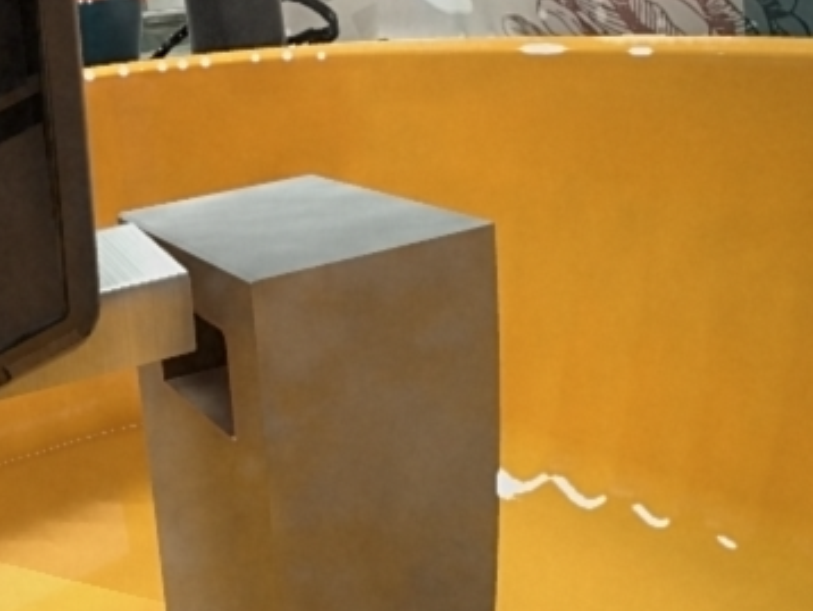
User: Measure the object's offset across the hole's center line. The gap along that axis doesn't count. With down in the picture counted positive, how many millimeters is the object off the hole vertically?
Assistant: -6 mm
